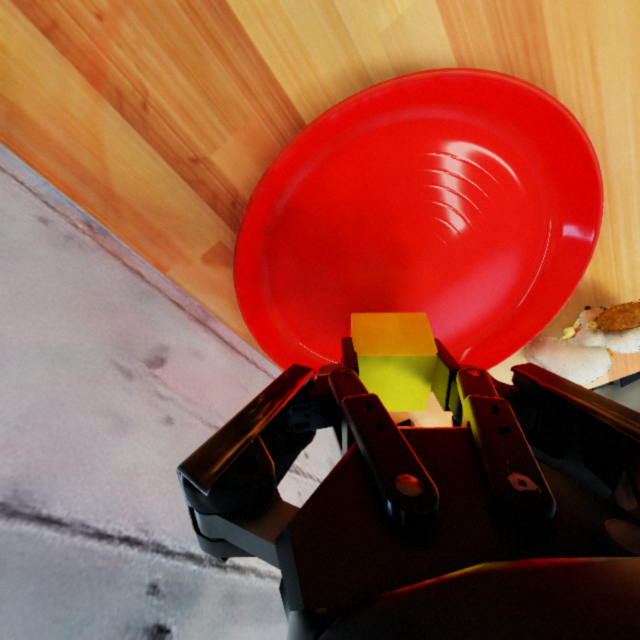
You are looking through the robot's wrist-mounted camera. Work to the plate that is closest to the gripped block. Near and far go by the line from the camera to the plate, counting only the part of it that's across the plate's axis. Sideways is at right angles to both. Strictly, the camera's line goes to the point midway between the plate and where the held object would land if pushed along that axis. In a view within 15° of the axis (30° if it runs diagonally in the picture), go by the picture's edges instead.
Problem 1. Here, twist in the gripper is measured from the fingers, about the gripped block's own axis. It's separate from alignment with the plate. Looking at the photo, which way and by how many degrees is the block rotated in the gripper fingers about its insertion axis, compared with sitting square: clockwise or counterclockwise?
clockwise, 2°
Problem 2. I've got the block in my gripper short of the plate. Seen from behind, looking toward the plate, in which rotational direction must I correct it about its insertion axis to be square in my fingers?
Counter-clockwise
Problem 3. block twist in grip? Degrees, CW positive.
+2°
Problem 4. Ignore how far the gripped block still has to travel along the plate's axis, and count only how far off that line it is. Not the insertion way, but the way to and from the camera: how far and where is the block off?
22 mm too far from the camera
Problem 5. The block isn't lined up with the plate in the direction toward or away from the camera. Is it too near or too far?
Too far
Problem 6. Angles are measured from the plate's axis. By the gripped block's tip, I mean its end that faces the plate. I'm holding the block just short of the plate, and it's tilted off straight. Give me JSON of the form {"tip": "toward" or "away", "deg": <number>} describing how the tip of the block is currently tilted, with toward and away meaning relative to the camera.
{"tip": "away", "deg": 8}
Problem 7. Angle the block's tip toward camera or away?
toward
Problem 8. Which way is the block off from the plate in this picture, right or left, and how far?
Left, 21 mm
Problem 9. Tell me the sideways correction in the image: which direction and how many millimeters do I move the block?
Right, 21 mm
